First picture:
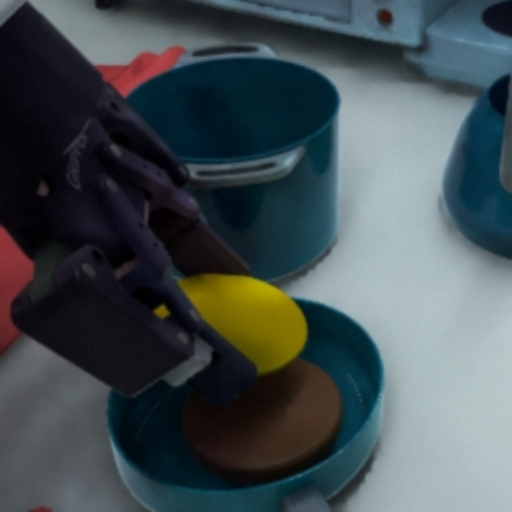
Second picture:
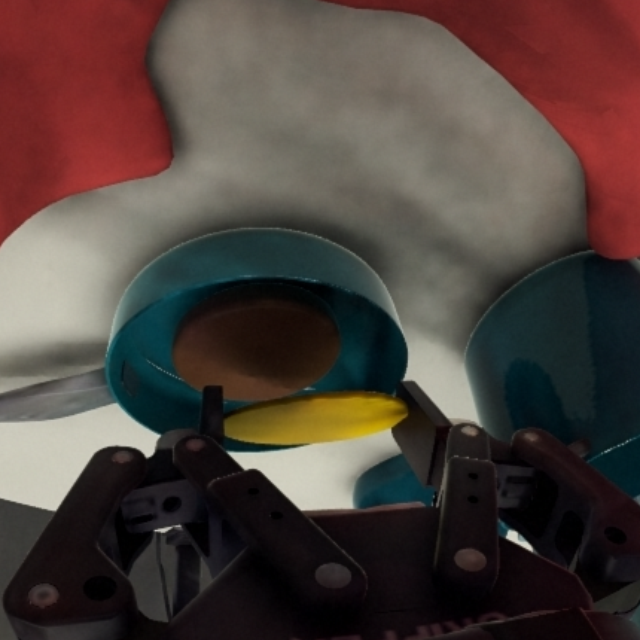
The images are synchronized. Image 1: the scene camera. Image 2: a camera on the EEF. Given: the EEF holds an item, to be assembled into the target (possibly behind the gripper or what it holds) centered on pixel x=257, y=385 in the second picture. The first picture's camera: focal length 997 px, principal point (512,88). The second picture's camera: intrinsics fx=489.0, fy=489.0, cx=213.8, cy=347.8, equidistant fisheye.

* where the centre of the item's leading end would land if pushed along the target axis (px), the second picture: (307,374)
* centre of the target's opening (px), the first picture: (249,384)
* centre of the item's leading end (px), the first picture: (228,324)
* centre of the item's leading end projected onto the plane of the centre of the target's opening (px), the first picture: (232,357)
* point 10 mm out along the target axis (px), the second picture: (258,408)
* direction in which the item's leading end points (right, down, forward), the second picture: [-0.01, -0.92, 0.38]

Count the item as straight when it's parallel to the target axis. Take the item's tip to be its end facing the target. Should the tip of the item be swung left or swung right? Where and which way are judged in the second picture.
It should be swung left.

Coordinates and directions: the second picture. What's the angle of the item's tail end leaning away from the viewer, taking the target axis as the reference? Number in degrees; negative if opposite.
15

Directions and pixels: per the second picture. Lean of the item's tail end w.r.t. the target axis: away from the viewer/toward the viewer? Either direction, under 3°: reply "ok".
away
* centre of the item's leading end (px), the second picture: (313,418)

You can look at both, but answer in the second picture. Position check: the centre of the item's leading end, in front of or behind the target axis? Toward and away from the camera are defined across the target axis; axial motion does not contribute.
in front

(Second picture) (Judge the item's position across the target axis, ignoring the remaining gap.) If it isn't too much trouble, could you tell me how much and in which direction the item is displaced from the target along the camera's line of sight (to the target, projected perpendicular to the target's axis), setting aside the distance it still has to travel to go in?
3.9 mm toward the camera
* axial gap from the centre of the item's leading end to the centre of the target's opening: 0.0184 m
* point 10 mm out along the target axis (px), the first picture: (247,366)

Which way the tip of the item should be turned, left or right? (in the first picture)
It should be turned to the right.

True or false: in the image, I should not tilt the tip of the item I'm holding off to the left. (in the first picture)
True

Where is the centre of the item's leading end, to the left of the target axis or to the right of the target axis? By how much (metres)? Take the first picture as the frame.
left, 0.0060 m
